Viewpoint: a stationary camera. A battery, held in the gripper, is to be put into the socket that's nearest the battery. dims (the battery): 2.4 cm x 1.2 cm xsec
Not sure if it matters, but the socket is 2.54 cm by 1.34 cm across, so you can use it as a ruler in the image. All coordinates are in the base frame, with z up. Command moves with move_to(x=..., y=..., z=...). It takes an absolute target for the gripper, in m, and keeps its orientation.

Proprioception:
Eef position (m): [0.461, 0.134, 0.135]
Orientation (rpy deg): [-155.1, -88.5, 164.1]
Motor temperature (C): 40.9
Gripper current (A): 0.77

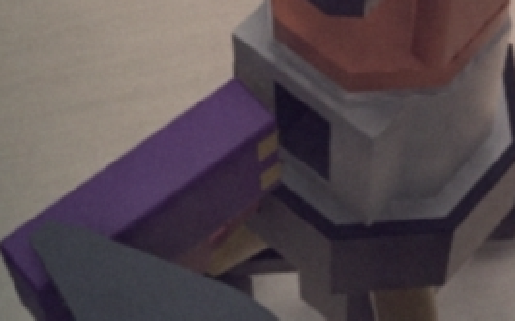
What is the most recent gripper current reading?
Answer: 0.77 A
